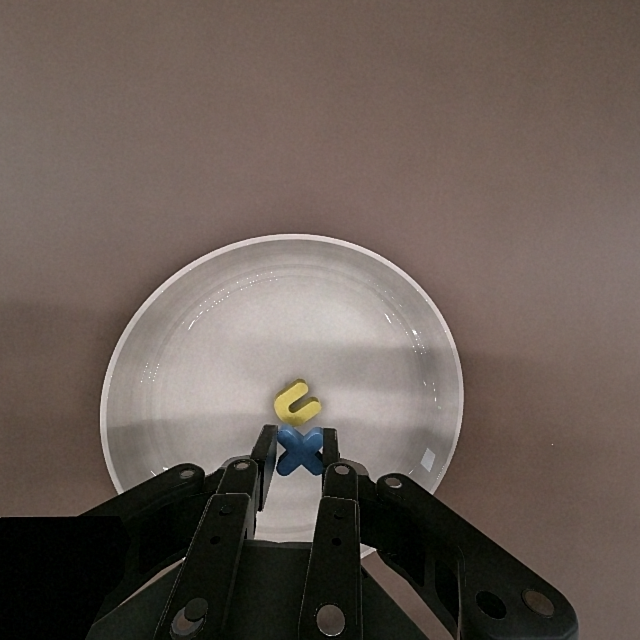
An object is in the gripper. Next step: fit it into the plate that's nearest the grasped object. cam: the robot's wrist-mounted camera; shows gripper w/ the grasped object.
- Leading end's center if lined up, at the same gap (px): (301, 424)
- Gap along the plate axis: 7.5 mm
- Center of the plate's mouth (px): (300, 417)
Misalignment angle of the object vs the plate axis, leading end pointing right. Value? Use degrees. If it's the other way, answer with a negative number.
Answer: 10
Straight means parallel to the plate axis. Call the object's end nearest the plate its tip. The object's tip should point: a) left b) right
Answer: a
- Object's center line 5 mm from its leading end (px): (301, 451)
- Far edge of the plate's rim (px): (329, 567)
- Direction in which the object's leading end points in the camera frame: [0.02, -0.08, 1.00]
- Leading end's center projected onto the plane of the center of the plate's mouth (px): (300, 438)
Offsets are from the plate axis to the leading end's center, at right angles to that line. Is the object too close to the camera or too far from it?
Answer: Too far
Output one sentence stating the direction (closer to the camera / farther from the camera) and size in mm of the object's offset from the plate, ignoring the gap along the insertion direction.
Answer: The object is 12.1 mm farther from the camera.
